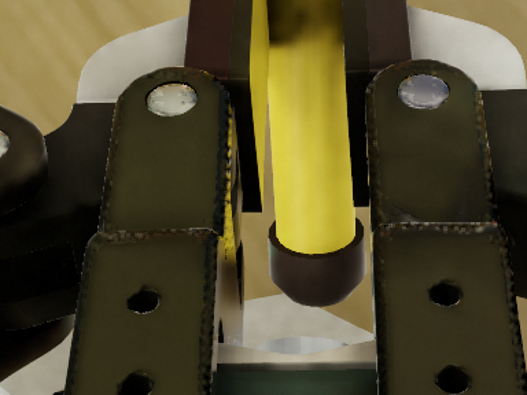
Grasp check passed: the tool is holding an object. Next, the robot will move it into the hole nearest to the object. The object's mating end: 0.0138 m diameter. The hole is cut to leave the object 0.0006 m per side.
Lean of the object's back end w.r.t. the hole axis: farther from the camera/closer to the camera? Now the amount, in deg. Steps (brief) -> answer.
If it were straight, the object would be seen about 73° from end-on
It's seen about 56° from end-on
Its back end leans 73 - 56 = 17° closer to the camera, so its leading end points farther from the camera
So: closer, 17°

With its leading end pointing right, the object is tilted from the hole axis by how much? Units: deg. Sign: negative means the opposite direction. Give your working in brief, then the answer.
Leading end at (318, 286)
30 mm back along its center line: (309, 99)
If it were straight, that would be at (322, 79)
The difference has a component of 11.9 px left
At about 7.24 px/mm, that's 11.9 / 7.24 = 1.6 mm
Its back end leans asin(1.6 / 30) = 3° that way, so its leading end points right
So: 3

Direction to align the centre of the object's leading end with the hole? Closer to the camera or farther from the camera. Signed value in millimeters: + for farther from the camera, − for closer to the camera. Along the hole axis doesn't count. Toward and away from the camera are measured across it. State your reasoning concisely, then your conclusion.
Leading end at (318, 286), hole at (306, 354)
Gap along the axis ≈ 9.3 mm
Pushed straight in, it lands at (317, 349)
Its miss has a component of 5.1 px farther from the camera
Scale that way ≈ 2.43 px/mm
Offset = 5.1 / 2.43 = 2.1 mm
So: -2.1

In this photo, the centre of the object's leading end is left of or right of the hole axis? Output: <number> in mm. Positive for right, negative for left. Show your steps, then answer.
Leading end at (318, 286), hole at (306, 354)
Gap along the axis ≈ 9.3 mm
Pushed straight in, it lands at (317, 349)
Its miss has a component of 11.1 px right
Scale that way ≈ 7.0 px/mm
Offset = 11.1 / 7.0 = 1.6 mm
So: 1.6

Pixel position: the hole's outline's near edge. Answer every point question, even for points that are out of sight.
(306, 374)

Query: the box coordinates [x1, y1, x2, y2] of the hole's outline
[253, 336, 359, 373]

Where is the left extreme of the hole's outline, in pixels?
(252, 353)

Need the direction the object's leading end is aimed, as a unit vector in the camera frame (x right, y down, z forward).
[0.06, 0.92, 0.38]

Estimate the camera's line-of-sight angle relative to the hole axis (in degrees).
70°

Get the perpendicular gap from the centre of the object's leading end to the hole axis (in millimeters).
2.6 mm
